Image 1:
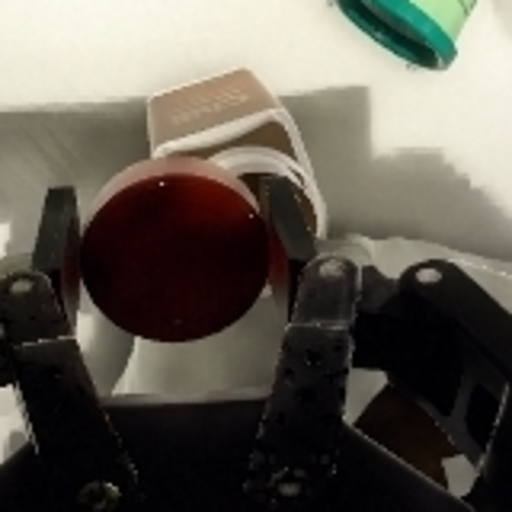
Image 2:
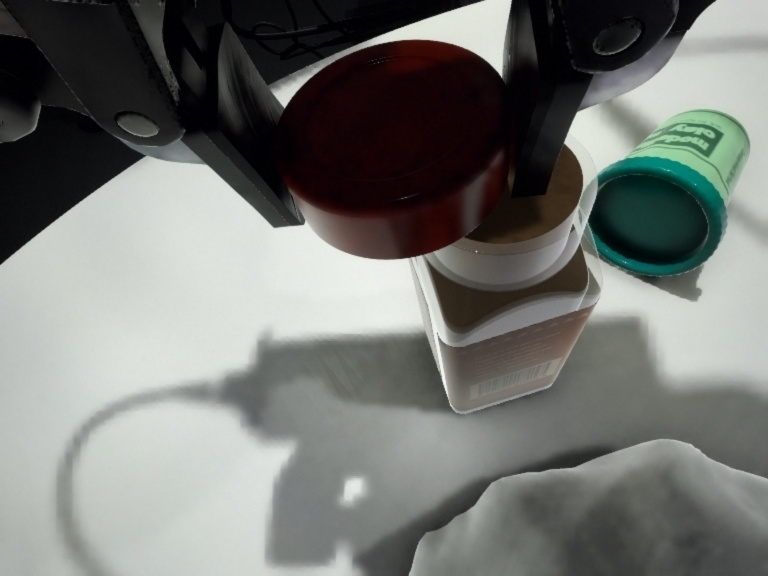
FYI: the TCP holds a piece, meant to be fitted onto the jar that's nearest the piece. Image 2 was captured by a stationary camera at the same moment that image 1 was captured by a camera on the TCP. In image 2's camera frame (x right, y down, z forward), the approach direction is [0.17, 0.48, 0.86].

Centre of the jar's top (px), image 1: (254, 232)
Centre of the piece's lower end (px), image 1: (173, 239)
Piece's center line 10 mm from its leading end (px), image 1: (175, 255)
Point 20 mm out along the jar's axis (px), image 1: (267, 264)
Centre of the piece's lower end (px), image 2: (399, 171)
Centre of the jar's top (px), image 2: (500, 178)
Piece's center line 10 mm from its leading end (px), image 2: (391, 134)
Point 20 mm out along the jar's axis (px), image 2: (506, 97)
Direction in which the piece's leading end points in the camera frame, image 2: [0.19, 0.46, 0.87]
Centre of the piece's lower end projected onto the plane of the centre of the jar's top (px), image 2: (402, 185)
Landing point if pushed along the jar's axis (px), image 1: (173, 232)
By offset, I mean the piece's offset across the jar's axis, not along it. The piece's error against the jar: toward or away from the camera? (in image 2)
Away
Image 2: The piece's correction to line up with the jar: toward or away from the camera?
Toward
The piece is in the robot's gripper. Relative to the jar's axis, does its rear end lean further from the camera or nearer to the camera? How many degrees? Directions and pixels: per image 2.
Nearer, 1°
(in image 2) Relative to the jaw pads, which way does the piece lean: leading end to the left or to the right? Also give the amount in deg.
0°
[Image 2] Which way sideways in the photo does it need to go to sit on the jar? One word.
right
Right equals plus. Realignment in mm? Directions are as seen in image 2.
20.6 mm
